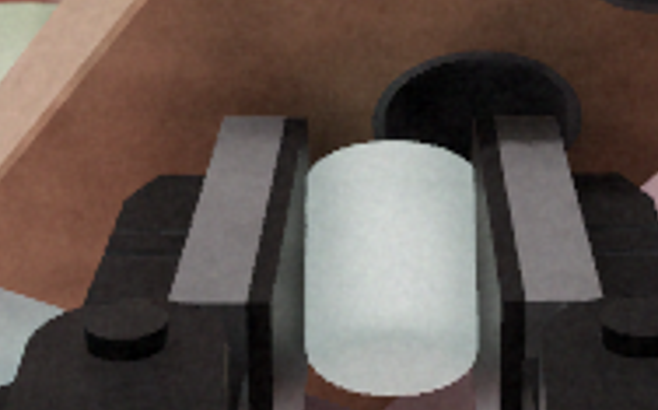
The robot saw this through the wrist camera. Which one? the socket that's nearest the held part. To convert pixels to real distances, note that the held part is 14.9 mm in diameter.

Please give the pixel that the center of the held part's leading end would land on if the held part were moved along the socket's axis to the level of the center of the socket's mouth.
(393, 137)
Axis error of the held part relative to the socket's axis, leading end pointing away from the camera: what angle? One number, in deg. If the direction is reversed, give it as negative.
-10
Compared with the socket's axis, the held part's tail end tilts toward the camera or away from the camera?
away
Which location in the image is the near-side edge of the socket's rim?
(476, 58)
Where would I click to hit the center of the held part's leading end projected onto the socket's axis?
(479, 169)
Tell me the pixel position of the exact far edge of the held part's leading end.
(397, 227)
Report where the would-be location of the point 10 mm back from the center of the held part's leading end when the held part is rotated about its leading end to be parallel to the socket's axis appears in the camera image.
(395, 283)
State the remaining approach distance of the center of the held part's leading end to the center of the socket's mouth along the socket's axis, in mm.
5.1 mm
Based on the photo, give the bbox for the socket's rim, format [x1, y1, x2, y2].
[384, 58, 570, 181]
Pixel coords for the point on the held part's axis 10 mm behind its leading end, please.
(392, 294)
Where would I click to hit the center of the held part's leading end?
(393, 184)
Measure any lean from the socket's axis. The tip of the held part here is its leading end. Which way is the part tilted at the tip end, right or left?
Right
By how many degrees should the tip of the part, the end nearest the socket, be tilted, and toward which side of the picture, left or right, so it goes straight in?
2° to the left
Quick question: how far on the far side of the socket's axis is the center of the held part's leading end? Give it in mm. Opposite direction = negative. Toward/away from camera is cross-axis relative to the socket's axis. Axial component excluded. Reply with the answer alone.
1.5
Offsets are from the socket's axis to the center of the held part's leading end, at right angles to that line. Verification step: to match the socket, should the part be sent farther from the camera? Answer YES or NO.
NO
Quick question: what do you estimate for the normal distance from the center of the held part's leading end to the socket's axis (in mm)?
7.4
